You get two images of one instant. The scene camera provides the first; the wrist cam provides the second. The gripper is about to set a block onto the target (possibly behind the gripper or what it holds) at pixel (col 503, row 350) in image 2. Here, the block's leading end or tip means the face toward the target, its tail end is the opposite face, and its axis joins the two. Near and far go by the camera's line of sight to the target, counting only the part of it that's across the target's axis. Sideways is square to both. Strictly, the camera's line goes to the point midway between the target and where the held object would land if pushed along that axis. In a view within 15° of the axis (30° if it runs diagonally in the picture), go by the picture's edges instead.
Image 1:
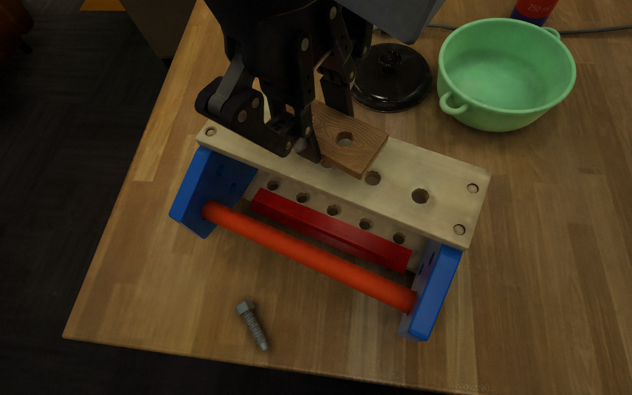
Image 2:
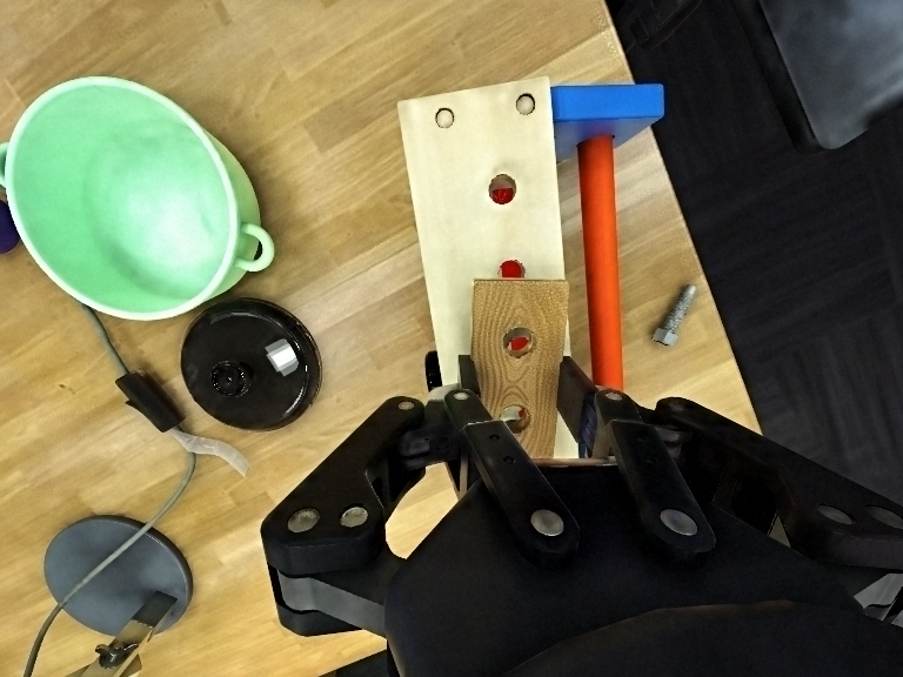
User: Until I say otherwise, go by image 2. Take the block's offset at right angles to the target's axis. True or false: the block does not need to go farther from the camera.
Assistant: True

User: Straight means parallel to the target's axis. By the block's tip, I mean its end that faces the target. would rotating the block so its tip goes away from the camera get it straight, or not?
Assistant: yes

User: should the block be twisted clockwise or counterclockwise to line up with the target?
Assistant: counterclockwise

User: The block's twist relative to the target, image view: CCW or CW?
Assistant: CW

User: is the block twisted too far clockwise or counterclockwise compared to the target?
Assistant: clockwise
